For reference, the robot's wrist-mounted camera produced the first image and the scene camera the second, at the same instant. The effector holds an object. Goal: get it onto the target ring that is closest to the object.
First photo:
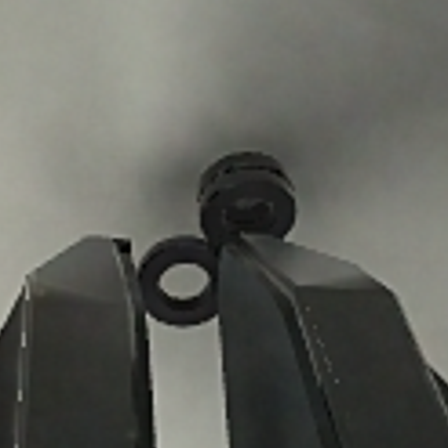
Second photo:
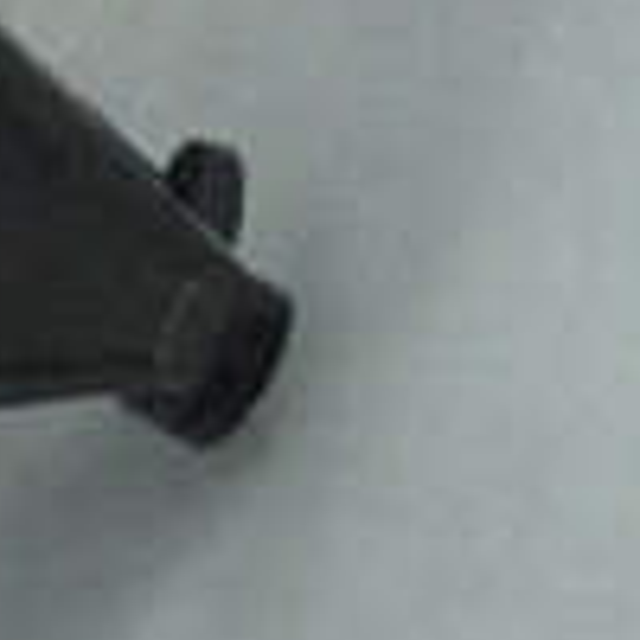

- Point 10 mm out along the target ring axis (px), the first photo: (262, 290)
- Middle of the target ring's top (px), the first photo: (248, 219)
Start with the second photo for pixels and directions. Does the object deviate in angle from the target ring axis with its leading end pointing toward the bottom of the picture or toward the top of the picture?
Up
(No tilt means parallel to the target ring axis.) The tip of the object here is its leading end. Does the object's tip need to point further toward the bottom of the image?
Yes
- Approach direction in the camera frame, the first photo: [-0.02, -0.65, 0.76]
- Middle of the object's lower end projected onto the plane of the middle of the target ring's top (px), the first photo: (181, 260)
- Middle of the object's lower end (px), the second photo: (207, 242)
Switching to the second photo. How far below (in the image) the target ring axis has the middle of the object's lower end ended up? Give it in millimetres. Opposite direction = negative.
-4.8
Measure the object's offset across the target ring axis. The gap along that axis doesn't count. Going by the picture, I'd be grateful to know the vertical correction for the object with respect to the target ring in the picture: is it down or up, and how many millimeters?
Down, 4.8 mm
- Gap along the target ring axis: 2.3 mm
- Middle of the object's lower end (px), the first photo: (183, 276)
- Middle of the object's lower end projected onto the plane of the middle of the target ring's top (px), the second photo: (249, 265)
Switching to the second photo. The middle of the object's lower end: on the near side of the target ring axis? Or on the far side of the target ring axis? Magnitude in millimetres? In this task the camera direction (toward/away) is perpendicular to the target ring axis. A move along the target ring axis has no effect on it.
6.7 mm to the near side
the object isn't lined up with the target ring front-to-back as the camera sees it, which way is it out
forward, toward the camera
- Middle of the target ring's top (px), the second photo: (164, 329)
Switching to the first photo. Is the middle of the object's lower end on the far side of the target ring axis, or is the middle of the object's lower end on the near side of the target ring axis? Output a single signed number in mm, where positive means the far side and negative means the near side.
4.1
